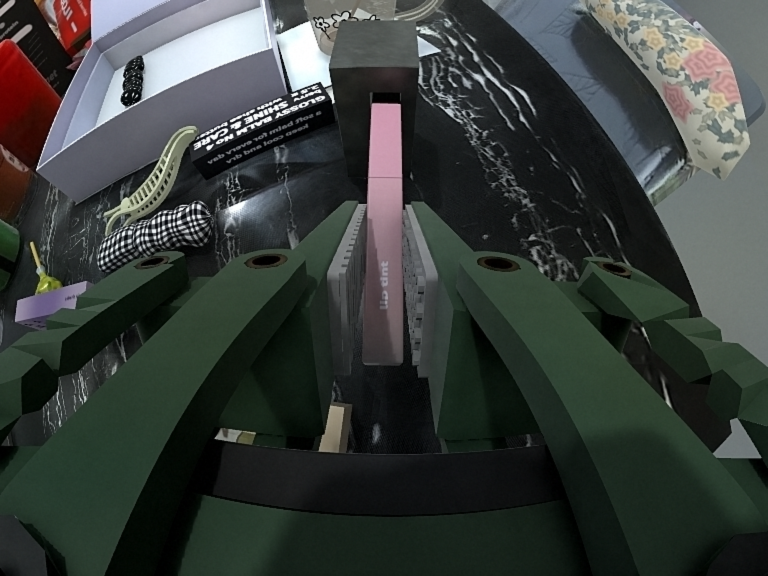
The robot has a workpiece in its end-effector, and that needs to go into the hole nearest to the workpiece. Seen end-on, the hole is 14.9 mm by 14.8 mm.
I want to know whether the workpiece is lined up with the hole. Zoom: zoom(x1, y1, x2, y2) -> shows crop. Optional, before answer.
zoom(290, 40, 450, 200)
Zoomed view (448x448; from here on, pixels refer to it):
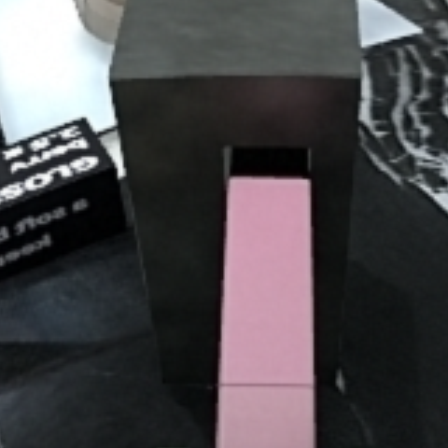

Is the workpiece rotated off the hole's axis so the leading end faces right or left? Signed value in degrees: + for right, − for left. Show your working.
Leading end at (268, 203)
30 mm back along its center line: (266, 341)
If it were straight, that would be at (264, 339)
The difference has a component of 2.6 px right
At about 6.71 px/mm, that's 2.6 / 6.71 = 0.4 mm
Its back end leans asin(0.4 / 30) = 1° that way, so its leading end points left
So: -1

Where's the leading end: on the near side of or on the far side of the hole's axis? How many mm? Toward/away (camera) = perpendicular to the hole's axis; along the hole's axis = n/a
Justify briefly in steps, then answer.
Leading end at (268, 203), hole at (266, 177)
Gap along the axis ≈ 12.1 mm
Pushed straight in, it lands at (270, 158)
Its miss has a component of 19.3 px to the near side
Scale that way ≈ 4.07 px/mm
Offset = 19.3 / 4.07 = 4.7 mm
So: Near side, 4.7 mm

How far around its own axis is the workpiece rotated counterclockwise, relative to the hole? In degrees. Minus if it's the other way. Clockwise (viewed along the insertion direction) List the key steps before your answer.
Across its leading end, its midline runs from (229, 203) to (308, 204)
Matched to the hole, that would run from (229, 203) to (308, 203)
So it's rolled about 1° clockwise
So: -1
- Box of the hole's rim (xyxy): [222, 146, 309, 206]
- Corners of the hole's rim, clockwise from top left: (222, 146), (309, 147), (308, 206), (226, 206)
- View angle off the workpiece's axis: 44 deg
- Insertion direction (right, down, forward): [0.03, -0.96, 0.29]
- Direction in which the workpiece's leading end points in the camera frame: [0.01, -0.96, 0.28]
